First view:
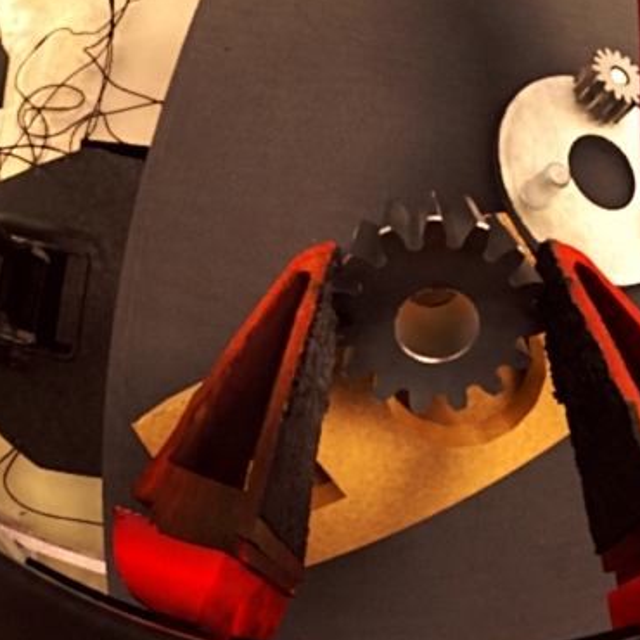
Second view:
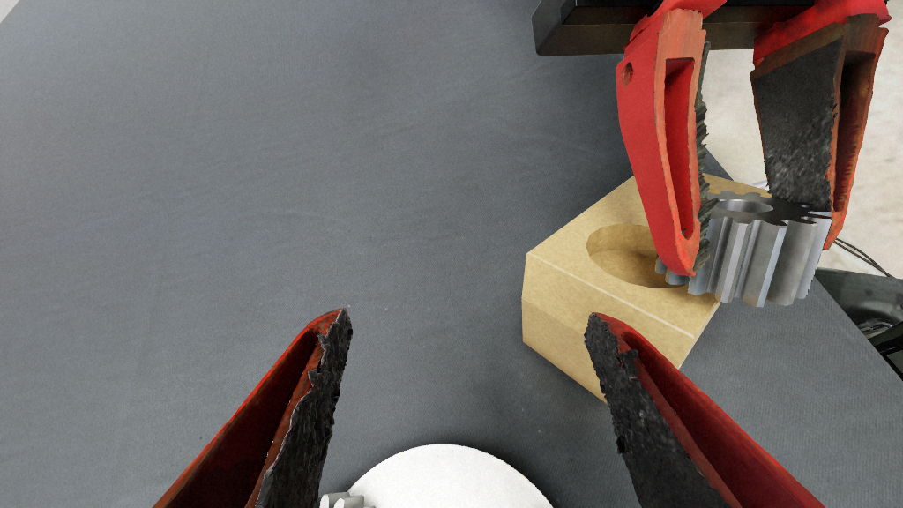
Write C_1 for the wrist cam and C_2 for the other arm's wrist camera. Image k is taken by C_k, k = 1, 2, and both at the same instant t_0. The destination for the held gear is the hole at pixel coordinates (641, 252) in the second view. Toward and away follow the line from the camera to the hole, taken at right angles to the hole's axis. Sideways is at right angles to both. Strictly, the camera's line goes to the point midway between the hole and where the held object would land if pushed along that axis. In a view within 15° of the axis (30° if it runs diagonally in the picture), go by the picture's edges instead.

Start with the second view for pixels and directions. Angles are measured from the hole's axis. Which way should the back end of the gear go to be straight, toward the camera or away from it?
Toward the camera, by 11°.
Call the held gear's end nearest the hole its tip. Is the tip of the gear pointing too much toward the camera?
Yes
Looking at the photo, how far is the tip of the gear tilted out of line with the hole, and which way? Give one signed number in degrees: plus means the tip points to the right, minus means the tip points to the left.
10°
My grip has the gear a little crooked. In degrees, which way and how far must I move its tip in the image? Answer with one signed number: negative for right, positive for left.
10°
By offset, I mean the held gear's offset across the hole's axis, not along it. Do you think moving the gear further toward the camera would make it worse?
Yes
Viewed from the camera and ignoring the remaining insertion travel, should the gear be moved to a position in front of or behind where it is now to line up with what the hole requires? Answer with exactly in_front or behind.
behind
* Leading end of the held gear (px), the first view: (430, 277)
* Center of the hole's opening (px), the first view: (466, 376)
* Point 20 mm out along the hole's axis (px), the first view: (480, 403)
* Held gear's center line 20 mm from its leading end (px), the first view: (435, 315)
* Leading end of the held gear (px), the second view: (723, 276)
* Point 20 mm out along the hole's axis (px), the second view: (656, 210)
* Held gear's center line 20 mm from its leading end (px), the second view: (737, 220)
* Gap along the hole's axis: 9 mm
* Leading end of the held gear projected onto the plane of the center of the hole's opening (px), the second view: (714, 294)
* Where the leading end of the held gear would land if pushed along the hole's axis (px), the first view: (428, 274)
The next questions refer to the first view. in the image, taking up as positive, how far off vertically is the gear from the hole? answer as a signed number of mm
+28 mm
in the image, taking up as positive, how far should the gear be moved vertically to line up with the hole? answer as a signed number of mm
-28 mm
